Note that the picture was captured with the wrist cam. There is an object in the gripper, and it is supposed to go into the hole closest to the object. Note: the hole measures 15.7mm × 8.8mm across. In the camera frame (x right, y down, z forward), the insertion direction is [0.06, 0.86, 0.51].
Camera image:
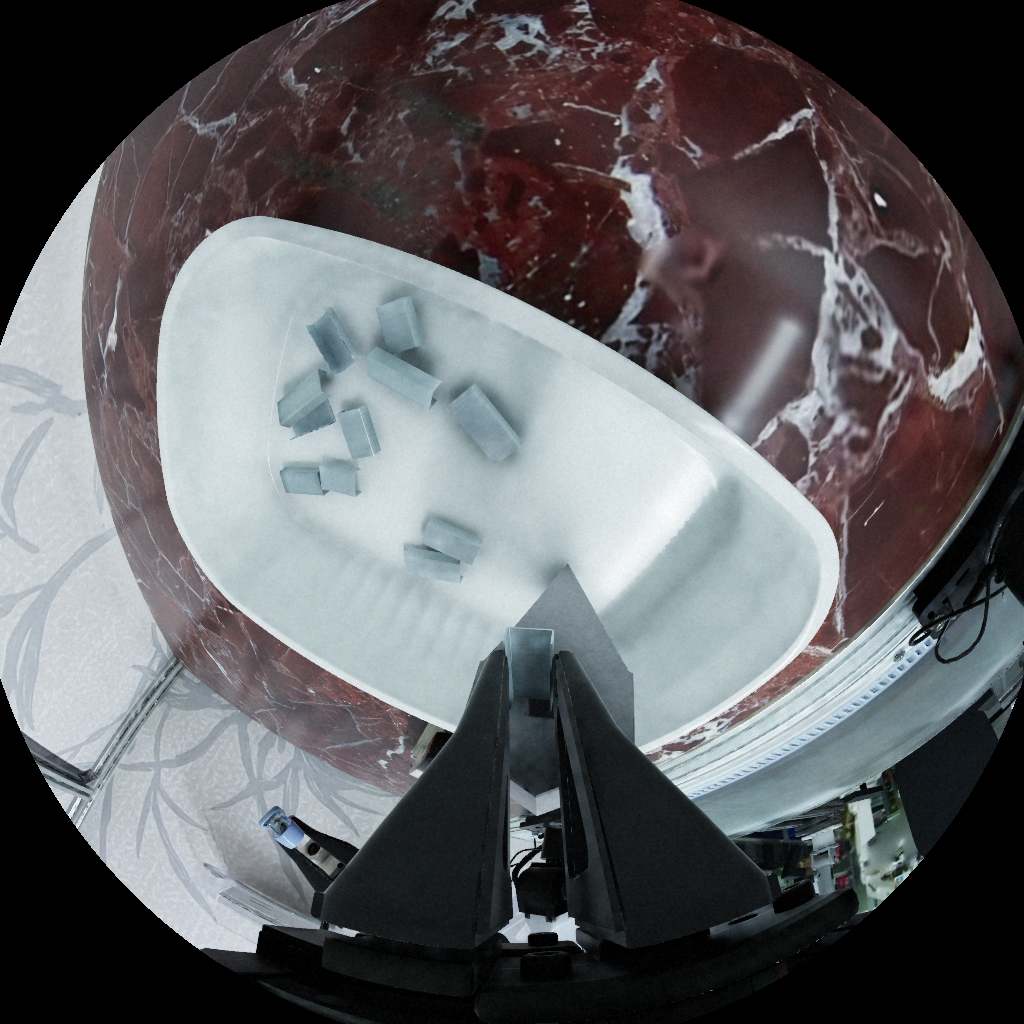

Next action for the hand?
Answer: Tilt the object's back end 10 degrees toward the camera, pivoting on its leading end. Move the object 6.0 mm right. Then push it straight in.
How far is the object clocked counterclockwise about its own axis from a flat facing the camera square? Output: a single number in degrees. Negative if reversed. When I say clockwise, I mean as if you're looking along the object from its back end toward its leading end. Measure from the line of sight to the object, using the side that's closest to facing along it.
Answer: -9
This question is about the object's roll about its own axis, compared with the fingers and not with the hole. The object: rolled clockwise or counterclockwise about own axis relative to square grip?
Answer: clockwise
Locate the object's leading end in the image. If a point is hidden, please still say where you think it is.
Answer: (531, 704)
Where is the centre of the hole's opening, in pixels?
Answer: (550, 706)
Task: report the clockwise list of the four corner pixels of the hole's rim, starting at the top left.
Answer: (528, 692), (576, 696), (574, 720), (523, 715)
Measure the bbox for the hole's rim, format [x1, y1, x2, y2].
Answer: [523, 692, 576, 720]
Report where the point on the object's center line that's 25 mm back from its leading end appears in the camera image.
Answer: (529, 647)
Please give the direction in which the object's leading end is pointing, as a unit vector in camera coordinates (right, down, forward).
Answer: [0.05, 0.93, 0.36]
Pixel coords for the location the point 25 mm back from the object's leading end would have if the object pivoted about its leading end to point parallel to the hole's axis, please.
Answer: (528, 658)
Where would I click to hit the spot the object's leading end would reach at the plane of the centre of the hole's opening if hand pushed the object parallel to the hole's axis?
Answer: (531, 707)
